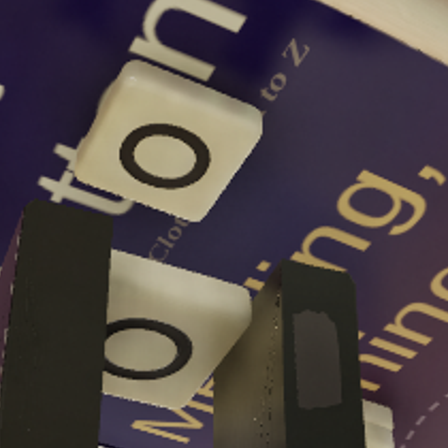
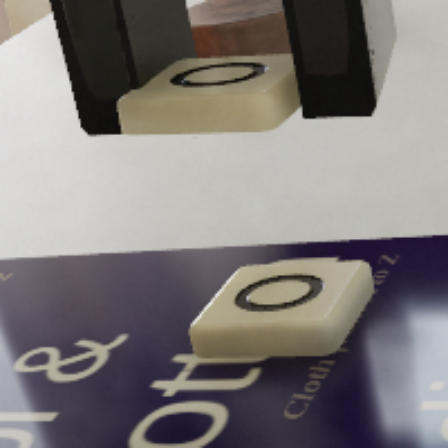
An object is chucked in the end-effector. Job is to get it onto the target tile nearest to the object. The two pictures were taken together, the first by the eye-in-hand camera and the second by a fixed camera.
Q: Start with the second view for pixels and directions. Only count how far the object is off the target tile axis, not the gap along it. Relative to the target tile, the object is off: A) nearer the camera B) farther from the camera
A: A
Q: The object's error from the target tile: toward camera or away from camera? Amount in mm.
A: Toward camera, 3 mm.
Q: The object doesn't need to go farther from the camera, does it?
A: Yes, it does.
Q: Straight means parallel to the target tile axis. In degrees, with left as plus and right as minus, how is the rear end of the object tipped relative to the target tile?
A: -4°
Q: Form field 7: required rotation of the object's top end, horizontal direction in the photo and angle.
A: Left, 4°
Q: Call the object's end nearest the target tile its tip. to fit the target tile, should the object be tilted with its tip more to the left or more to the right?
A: right
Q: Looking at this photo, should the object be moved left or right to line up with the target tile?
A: It should be moved right.
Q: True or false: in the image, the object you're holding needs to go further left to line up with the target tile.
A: False
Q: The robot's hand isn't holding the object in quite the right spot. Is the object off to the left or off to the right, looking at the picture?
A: It's off to the left.
